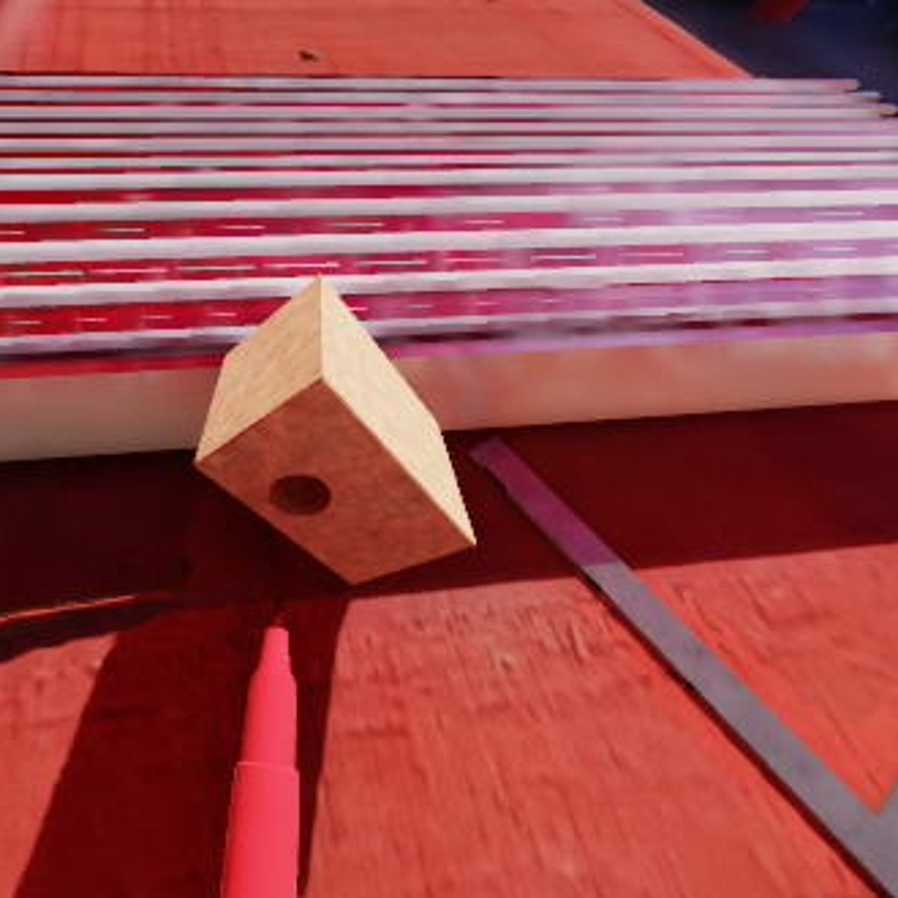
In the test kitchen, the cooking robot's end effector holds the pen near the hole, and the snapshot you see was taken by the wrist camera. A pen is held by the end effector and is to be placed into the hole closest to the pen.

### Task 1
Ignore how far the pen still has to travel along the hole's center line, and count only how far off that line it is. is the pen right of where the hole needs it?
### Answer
no
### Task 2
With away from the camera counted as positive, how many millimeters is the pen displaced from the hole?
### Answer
7.3 mm
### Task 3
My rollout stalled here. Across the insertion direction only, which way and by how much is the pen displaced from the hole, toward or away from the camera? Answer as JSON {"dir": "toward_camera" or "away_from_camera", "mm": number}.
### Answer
{"dir": "away_from_camera", "mm": 7.3}
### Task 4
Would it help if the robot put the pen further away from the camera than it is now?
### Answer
No
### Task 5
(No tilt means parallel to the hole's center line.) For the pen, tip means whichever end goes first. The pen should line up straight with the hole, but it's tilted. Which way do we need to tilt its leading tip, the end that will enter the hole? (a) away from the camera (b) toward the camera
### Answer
a
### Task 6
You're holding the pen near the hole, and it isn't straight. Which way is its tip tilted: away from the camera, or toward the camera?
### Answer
toward
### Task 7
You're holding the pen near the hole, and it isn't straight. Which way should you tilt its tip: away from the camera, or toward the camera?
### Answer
away
